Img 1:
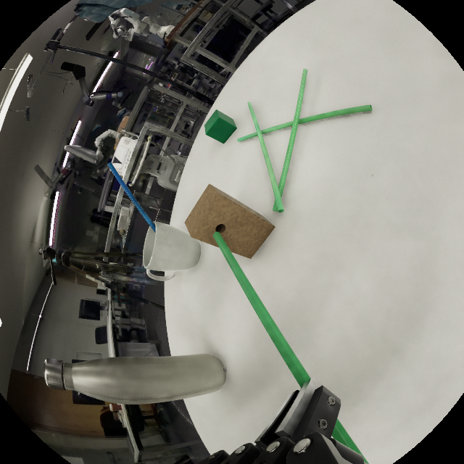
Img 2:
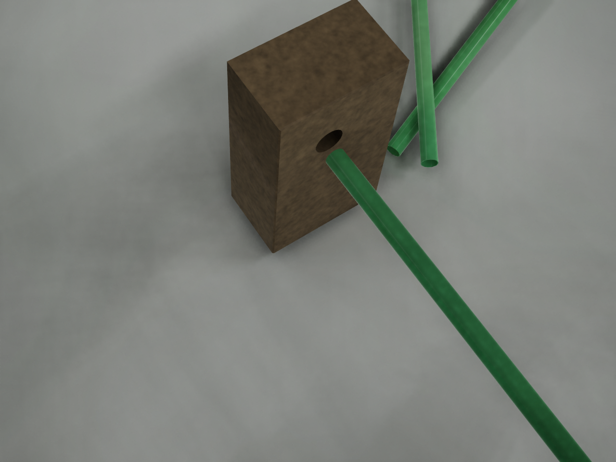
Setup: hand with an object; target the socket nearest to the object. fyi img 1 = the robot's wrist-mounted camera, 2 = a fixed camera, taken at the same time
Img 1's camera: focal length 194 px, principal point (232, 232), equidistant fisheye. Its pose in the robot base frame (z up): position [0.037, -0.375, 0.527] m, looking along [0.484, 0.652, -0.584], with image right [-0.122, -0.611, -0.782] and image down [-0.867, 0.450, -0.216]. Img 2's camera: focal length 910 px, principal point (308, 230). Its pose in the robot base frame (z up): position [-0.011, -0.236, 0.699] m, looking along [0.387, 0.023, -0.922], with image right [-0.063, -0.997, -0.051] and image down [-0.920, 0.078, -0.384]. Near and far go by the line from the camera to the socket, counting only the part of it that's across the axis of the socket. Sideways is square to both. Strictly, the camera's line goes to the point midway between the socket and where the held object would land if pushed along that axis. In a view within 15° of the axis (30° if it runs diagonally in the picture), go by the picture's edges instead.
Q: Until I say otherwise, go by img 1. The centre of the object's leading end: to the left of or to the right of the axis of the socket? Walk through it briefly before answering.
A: Leading end at (216, 234), socket at (220, 228)
Gap along the axis ≈ 9.0 mm
Pushed straight in, it lands at (213, 230)
Its miss has a component of 6.7 px to the left
Scale that way ≈ 0.97 px/mm
Offset = 6.7 / 0.97 = 6.9 mm
=> left
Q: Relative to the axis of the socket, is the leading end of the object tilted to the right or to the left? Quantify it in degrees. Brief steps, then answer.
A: Leading end at (216, 234)
50 mm back along its center line: (235, 267)
If it were straight, that would be at (238, 267)
The difference has a component of 2.4 px to the left
At about 1.24 px/mm, that's 2.4 / 1.24 = 1.9 mm
Its rear end leans asin(1.9 / 50) = 2° that way, so its leading end points to the right
=> 2° right
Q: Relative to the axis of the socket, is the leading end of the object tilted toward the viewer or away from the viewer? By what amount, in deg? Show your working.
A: If it were straight, the object would be seen about 40° from end-on
It's seen about 37° from end-on
Its rear end leans 40 - 37 = 3° toward the viewer, so its leading end points away from the viewer
=> 3° away
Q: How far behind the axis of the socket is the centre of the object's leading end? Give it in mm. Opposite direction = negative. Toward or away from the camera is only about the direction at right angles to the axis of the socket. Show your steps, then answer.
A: Img 1: leading end at (216, 234), socket at (220, 228)
Img 2: leading end at (334, 156), socket at (329, 141)
Let g be the gap along the axis, d the offset away from img 1's camera, and s the offset to the right in img 1
s ≈ -6.9 mm
In img 1 it looks 2.5 mm out along the axis: 0.63 g + 0.78 d + 0.02 s = 2.5
In img 2 it looks 5.1 mm out along the axis: 0.91 g + 0.27 d + 0.31 s = 5.1
Solving: g = 9.1 mm, d = -4.0 mm
=> -4.0
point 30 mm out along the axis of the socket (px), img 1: (232, 245)
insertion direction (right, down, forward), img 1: [-0.41, -0.52, 0.75]
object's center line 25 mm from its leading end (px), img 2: (377, 210)
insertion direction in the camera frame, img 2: [-0.56, -0.75, 0.35]
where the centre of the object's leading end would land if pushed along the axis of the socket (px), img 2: (319, 137)
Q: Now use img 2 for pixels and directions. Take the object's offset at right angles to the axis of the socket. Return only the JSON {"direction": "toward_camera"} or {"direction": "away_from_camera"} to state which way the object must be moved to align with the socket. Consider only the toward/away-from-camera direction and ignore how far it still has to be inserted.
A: {"direction": "away_from_camera"}
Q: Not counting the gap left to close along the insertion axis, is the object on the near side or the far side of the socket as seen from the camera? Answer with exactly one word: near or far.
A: near
